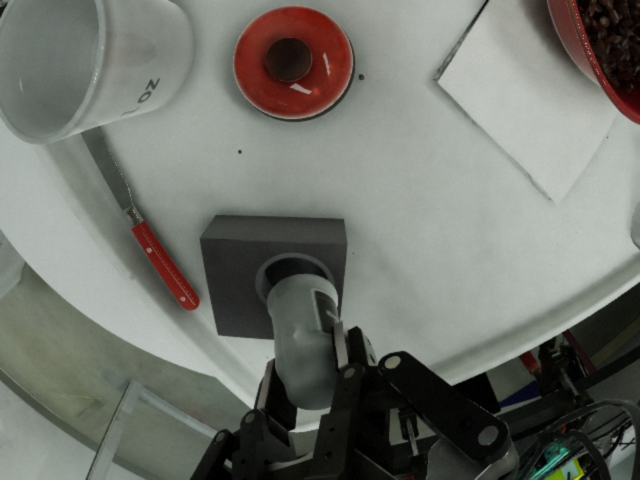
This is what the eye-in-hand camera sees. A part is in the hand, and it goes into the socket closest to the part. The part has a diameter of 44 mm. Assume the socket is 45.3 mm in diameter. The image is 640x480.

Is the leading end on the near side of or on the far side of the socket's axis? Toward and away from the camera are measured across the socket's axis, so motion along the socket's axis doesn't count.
Far side

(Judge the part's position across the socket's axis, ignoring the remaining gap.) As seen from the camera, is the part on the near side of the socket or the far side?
far

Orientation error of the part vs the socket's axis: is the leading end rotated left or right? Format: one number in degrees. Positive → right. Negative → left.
-9

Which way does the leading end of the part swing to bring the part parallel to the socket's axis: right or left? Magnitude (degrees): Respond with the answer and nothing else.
Right, 9°

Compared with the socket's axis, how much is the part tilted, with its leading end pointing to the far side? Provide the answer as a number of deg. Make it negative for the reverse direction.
-1
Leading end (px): [302, 301]
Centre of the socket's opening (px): [294, 287]
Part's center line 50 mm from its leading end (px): [312, 364]
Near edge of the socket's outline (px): [297, 257]
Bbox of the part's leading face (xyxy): [267, 272, 337, 326]
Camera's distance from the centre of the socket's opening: 20.8 cm
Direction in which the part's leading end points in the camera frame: [-0.14, -0.50, 0.85]
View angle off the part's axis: 42°
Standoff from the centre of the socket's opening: 0.0114 m
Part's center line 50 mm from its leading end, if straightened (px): [297, 363]
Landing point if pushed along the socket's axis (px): [303, 290]
